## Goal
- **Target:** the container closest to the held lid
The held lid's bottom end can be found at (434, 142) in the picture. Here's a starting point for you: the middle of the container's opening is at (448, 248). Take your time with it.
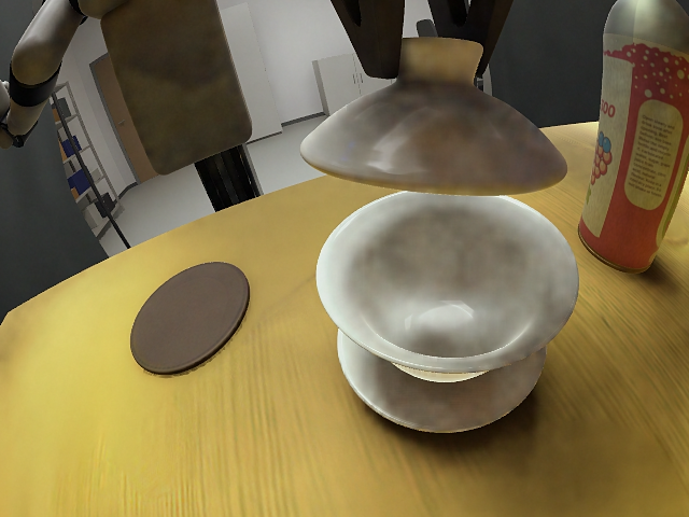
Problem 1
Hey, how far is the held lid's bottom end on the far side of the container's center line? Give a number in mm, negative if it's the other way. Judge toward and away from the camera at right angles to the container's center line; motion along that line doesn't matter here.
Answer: 6.2
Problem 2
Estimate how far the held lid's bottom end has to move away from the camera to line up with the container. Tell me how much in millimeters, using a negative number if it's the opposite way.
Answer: -6.2
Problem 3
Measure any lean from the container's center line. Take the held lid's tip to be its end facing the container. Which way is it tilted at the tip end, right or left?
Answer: left
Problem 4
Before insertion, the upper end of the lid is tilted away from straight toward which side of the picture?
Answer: Right
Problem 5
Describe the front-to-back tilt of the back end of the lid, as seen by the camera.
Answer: Leaning away from the camera
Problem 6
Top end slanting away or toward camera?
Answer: away
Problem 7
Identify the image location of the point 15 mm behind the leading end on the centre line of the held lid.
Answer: (434, 90)
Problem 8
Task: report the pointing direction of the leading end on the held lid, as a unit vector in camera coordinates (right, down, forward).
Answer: [0.08, 0.80, 0.59]
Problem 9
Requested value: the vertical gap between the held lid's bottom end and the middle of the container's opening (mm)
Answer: 33.3 mm
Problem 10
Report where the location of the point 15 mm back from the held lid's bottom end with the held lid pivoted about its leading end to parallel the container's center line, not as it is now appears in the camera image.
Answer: (429, 91)
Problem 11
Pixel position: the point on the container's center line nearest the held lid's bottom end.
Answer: (448, 150)
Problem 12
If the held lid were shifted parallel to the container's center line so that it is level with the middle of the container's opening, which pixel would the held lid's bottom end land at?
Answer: (437, 236)
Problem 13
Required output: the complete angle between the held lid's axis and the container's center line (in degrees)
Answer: 7°
